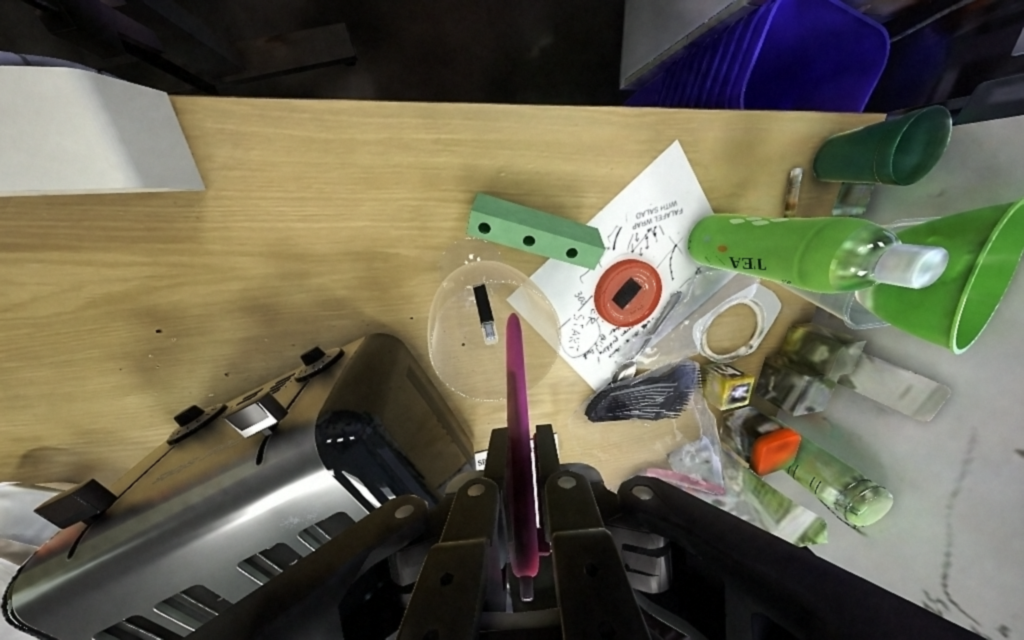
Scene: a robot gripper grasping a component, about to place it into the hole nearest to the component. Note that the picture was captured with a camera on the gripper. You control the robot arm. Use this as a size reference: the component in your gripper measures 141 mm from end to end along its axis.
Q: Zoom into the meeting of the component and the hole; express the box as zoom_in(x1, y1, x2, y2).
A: zoom_in(430, 210, 590, 370)
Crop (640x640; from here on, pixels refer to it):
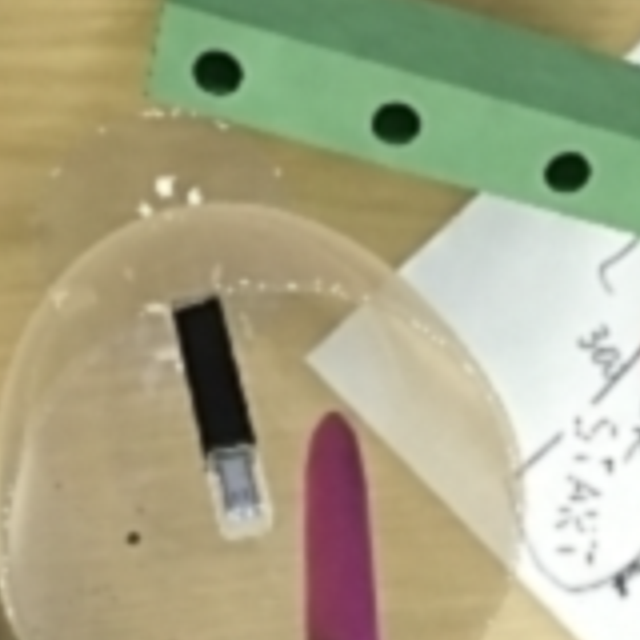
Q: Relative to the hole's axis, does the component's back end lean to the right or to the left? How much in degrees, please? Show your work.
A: Leading end at [333, 414]
30 mm back along its center line: [339, 541]
If it were straight, that would be at [322, 543]
The difference has a component of 17.3 px to the right
At about 6.72 px/mm, that's 17.3 / 6.72 = 2.6 mm
Its back end leans asin(2.6 / 30) = 5° that way, so its leading end points to the left
So: Right, 5°
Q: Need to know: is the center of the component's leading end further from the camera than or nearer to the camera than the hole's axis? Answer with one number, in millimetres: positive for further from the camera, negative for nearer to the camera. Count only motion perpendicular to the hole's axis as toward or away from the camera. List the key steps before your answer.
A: Leading end at [333, 414], hole at [396, 124]
Gap along the axis ≈ 112.0 mm
Pushed straight in, it lands at [360, 114]
Its miss has a component of 8.2 px nearer to the camera
Scale that way ≈ 3.89 px/mm
Offset = 8.2 / 3.89 = 2.1 mm
So: -2.1
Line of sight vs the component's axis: 39°
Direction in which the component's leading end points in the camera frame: [-0.03, -0.65, 0.76]
